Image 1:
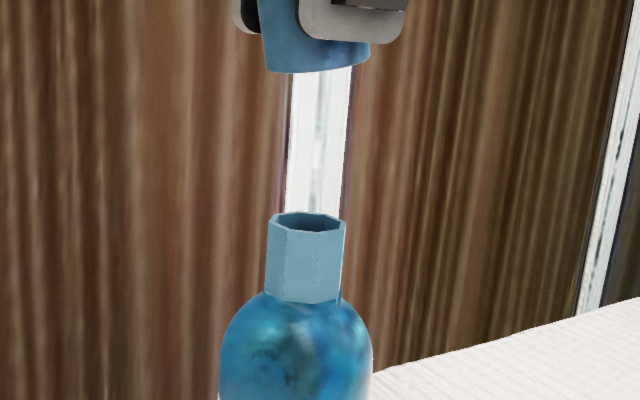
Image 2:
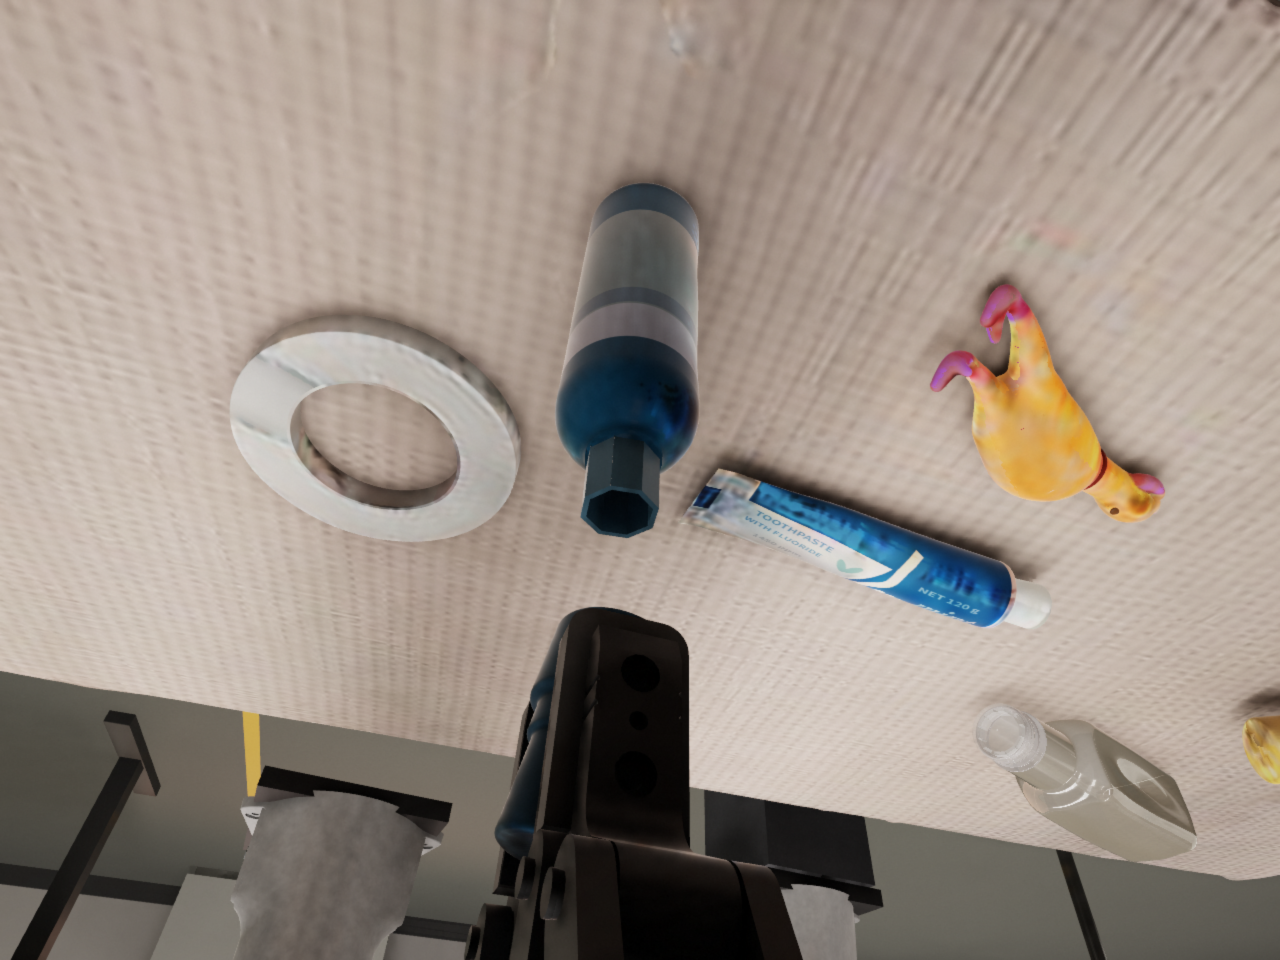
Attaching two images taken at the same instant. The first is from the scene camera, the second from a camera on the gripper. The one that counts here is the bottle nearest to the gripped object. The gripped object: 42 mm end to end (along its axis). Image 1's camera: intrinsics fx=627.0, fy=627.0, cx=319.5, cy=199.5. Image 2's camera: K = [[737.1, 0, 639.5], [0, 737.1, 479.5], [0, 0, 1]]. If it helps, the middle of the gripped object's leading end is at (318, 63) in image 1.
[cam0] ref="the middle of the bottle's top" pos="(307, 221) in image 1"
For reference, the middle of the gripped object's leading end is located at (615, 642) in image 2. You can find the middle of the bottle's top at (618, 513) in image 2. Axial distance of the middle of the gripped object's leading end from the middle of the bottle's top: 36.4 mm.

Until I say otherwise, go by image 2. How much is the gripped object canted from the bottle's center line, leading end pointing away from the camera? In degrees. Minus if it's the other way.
4
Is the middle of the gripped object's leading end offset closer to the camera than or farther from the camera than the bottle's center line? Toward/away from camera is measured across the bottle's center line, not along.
closer
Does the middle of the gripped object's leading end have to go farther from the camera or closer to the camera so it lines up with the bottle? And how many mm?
farther, 2.2 mm
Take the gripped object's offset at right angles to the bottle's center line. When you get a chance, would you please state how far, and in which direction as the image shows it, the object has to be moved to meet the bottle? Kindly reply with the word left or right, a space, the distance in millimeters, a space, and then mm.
left 1.6 mm
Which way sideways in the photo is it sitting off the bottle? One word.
right
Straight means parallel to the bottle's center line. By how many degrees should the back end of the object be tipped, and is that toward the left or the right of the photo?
12°, toward the right.
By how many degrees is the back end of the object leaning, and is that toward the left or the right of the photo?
12°, toward the left.
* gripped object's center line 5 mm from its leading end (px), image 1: (315, 41)
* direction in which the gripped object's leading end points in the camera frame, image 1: [0.11, 0.93, 0.34]
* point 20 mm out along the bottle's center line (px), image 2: (613, 582)
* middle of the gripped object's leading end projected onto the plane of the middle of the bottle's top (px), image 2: (625, 507)
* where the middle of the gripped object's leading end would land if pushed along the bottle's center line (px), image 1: (305, 218)
